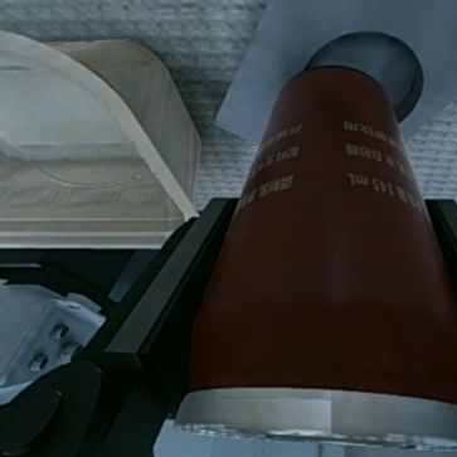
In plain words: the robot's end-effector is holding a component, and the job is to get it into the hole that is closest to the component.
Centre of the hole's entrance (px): (360, 92)
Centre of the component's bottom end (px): (332, 119)
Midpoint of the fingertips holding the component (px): (330, 230)
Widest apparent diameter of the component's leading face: 119 px
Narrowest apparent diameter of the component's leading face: 96 px
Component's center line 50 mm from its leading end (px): (330, 224)
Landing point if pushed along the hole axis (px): (331, 101)
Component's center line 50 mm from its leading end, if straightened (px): (332, 227)
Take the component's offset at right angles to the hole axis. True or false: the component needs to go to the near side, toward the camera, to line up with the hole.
True
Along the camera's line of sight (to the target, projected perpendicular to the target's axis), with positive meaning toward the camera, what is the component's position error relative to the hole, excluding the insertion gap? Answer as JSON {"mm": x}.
{"mm": -3.9}
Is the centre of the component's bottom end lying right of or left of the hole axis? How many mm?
Left, 14.1 mm
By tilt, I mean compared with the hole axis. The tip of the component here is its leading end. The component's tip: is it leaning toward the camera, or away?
away
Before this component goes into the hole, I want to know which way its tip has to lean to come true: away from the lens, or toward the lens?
Toward the lens
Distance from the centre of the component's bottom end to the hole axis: 14.6 mm
